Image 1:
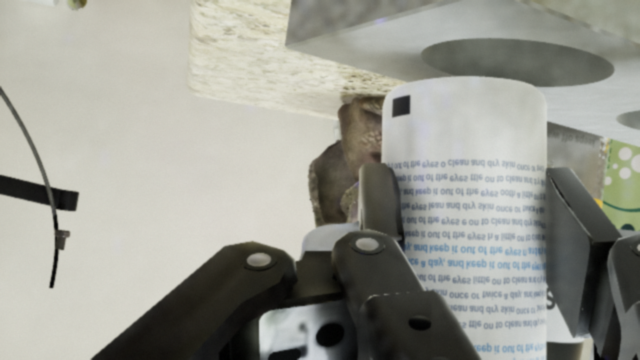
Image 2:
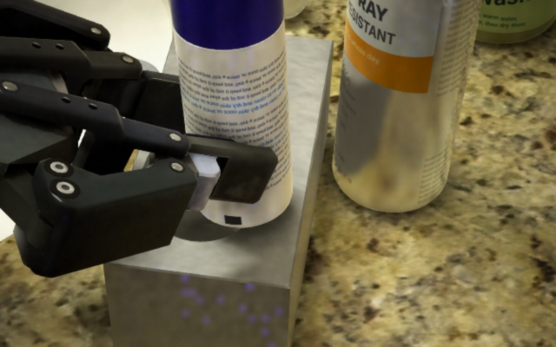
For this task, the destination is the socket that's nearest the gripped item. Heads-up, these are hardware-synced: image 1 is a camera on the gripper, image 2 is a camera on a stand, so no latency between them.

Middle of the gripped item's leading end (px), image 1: (463, 90)
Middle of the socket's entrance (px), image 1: (514, 65)
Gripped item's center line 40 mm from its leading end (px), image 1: (461, 261)
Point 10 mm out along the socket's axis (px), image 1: (508, 110)
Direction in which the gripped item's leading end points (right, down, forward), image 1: [0.03, -1.00, 0.08]
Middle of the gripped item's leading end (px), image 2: (243, 197)
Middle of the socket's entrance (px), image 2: (202, 200)
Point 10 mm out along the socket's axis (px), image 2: (201, 183)
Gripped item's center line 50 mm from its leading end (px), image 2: (234, 94)
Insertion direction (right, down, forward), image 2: [-0.02, 0.68, 0.74]
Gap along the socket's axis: 4 mm
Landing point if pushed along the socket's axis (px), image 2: (243, 205)
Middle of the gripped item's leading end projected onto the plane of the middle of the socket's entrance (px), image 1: (465, 73)

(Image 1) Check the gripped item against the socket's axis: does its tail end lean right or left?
Right

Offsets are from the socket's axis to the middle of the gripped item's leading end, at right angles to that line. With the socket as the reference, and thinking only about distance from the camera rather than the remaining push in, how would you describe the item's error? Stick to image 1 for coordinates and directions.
Further from the camera than the target

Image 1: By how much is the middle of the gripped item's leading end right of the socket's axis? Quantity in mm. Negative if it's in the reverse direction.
-10

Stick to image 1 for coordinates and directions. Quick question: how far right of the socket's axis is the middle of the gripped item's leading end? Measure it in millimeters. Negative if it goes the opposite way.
-10
